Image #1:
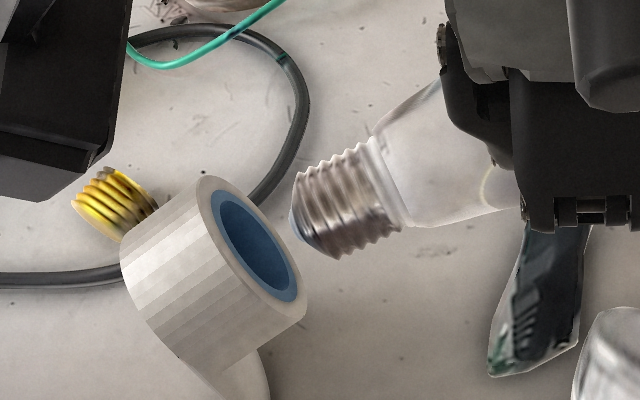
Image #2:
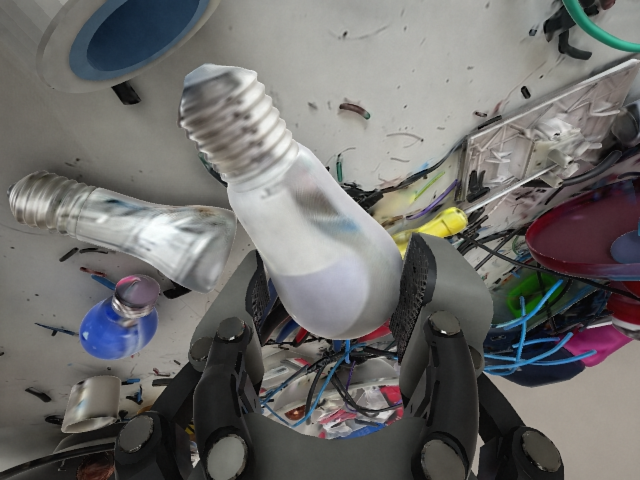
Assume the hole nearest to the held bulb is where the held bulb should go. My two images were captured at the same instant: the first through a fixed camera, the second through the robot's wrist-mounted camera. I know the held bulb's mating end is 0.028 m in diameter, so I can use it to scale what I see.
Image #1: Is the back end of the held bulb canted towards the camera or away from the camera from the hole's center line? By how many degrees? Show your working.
If it were straight, the held bulb would be seen about 74° from end-on
It's seen about 81° from end-on
Its back end leans 81 - 74 = 7° away from the camera, so its leading end points towards the camera
=> 7° away
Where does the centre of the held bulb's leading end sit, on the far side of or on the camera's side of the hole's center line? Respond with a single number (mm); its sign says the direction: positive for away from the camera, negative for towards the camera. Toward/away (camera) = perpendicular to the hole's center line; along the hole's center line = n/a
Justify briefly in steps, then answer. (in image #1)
Image #1: leading end at (293,228), hole at (255,244)
Image #2: leading end at (195,69), hole at (147,30)
Let g be the gap along the axis, d the offset away from image #1's camera, and s the offset downward in image #1
s ≈ 2.4 mm
In image #1 it looks 11.5 mm out along the axis: 0.95 g + 0.33 d = 11.5
In image #2 it looks 3.8 mm across the axis (right is positive): 0.76 d - 0.65 s = 3.8
Solving: g = 9.7 mm, d = 7.1 mm
=> 7.1
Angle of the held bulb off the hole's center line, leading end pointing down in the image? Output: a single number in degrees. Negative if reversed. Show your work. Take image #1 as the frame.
Leading end at (293,228)
50 mm back along its center line: (455,152)
If it were straight, that would be at (439,125)
The difference has a component of 31.8 px down in the image
At about 3.67 px/mm, that's 31.8 / 3.67 = 8.7 mm
Its back end leans asin(8.7 / 50) = 10° that way, so its leading end points up in the image
=> -10
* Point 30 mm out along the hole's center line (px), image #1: (342,183)
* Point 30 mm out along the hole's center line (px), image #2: (236,145)
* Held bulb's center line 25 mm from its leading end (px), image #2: (251,149)
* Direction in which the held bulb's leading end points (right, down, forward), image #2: [-0.44, -0.64, -0.63]
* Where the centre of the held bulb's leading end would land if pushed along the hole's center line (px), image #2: (166,30)
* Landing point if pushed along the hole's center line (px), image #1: (267,247)
